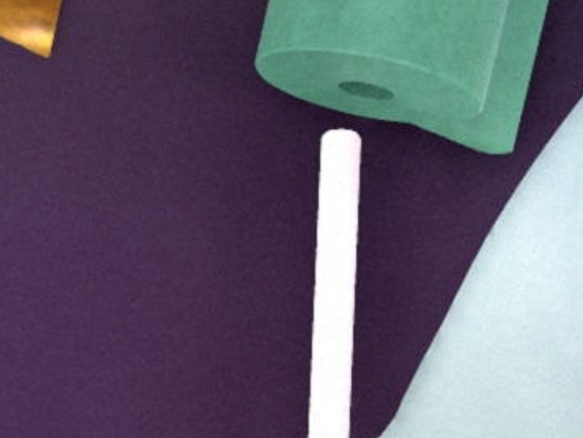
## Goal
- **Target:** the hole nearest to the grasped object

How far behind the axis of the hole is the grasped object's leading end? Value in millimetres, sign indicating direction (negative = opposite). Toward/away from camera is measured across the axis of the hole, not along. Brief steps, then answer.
Leading end at (341, 133), hole at (365, 90)
Gap along the axis ≈ 10.0 mm
Pushed straight in, it lands at (351, 89)
Its miss has a component of 1.5 px away from the viewer
Scale that way ≈ 1.18 px/mm
Offset = 1.5 / 1.18 = 1.3 mm
Final answer: +1.3
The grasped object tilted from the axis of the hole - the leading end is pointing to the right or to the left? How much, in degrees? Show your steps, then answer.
Leading end at (341, 133)
50 mm back along its center line: (331, 360)
If it were straight, that would be at (290, 353)
The difference has a component of 41.4 px to the right
At about 4.58 px/mm, that's 41.4 / 4.58 = 9.0 mm
Its back end leans asin(9.0 / 50) = 10° that way, so its leading end points to the left
Final answer: Left, 10 degrees
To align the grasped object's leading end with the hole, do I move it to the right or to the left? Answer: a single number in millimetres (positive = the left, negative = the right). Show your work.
Leading end at (341, 133), hole at (365, 90)
Gap along the axis ≈ 10.0 mm
Pushed straight in, it lands at (351, 89)
Its miss has a component of 14.2 px to the left
Scale that way ≈ 4.58 px/mm
Offset = 14.2 / 4.58 = 3.1 mm
Final answer: -3.1
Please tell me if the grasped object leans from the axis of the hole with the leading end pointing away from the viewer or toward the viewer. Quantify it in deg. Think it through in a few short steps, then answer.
If it were straight, the grasped object would be seen about 79° from end-on
It's seen about 74° from end-on
Its back end leans 79 - 74 = 5° toward the viewer, so its leading end points away from the viewer
Final answer: Away, 5 degrees
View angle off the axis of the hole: 76 degrees
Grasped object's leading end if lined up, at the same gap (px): (355, 135)
